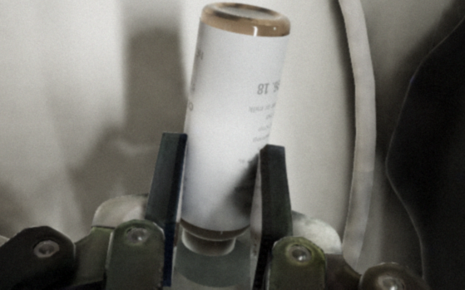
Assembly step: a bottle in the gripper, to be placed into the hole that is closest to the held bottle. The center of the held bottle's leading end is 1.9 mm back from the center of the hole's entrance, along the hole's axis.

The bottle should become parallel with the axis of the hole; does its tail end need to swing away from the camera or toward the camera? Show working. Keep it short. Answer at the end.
Leading end at (208, 240)
50 mm back along its center line: (235, 83)
If it were straight, that would be at (227, 88)
The difference has a component of 6.8 px away from the camera
At about 1.43 px/mm, that's 6.8 / 1.43 = 4.8 mm
Its tail end leans asin(4.8 / 50) = 6° that way, so its leading end points toward the camera
So: Toward
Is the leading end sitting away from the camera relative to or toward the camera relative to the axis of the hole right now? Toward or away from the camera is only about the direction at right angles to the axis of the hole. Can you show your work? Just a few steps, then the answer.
Leading end at (208, 240), hole at (213, 258)
Gap along the axis ≈ 1.9 mm
Pushed straight in, it lands at (207, 245)
Its miss has a component of 11.6 px away from the camera
Scale that way ≈ 2.11 px/mm
Offset = 11.6 / 2.11 = 5.5 mm
So: Away
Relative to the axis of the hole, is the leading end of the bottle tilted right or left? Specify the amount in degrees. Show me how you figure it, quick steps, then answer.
Leading end at (208, 240)
50 mm back along its center line: (235, 83)
If it were straight, that would be at (227, 88)
The difference has a component of 7.2 px right
At about 3.74 px/mm, that's 7.2 / 3.74 = 1.9 mm
Its tail end leans asin(1.9 / 50) = 2° that way, so its leading end points left
So: Left, 2 deg
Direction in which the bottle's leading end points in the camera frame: [-0.14, 0.92, 0.36]
